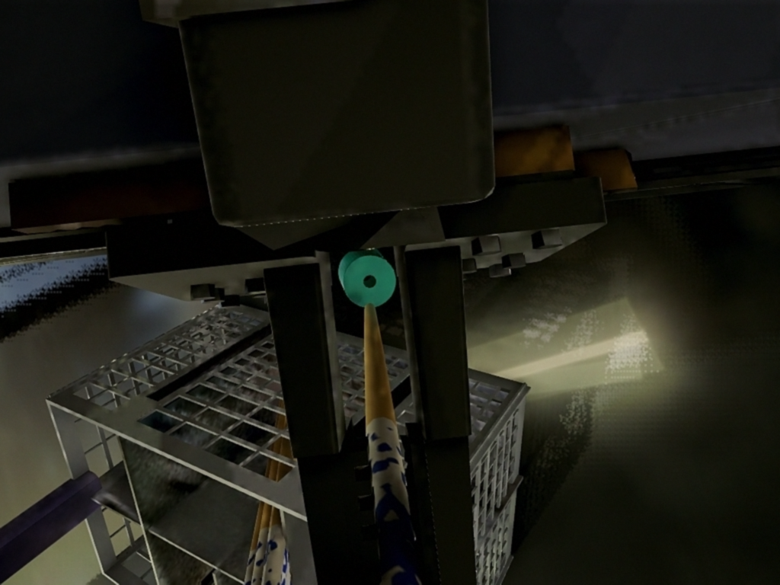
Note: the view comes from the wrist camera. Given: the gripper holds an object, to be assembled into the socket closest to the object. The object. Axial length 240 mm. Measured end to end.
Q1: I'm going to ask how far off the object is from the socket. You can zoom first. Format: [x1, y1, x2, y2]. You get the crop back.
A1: [320, 260, 420, 360]
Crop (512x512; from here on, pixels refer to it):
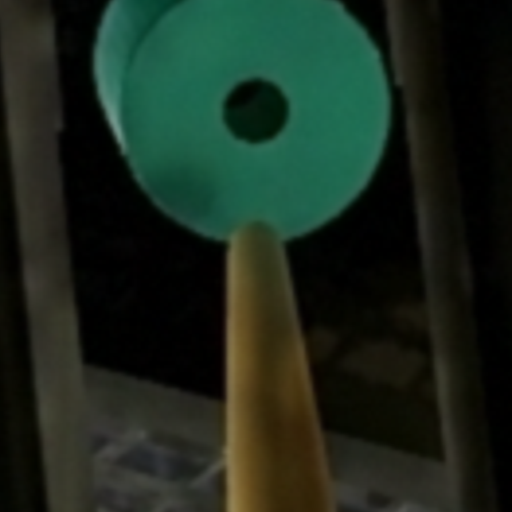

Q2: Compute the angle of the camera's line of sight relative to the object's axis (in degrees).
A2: 11

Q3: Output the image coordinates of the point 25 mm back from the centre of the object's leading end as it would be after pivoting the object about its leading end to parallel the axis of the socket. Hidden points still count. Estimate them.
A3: (289, 303)

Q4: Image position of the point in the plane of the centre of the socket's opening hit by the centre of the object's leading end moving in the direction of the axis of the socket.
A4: (238, 216)

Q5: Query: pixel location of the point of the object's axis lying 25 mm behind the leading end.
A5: (261, 305)

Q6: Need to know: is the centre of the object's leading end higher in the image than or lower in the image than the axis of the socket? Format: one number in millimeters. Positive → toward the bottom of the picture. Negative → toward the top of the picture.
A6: +9.6

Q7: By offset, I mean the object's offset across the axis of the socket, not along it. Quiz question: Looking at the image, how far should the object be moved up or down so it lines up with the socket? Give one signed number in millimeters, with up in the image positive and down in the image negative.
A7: +9.6 mm

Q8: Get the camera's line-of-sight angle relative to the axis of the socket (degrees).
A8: 11

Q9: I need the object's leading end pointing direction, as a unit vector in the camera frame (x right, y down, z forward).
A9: [-0.05, -0.17, 0.98]

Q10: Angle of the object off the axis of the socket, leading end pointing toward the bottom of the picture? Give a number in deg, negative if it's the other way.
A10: 0

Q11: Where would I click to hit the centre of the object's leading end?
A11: (255, 245)

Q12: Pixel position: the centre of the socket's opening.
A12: (255, 111)

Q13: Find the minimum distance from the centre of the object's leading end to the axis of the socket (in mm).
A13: 9.8

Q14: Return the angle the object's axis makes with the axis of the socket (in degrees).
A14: 5
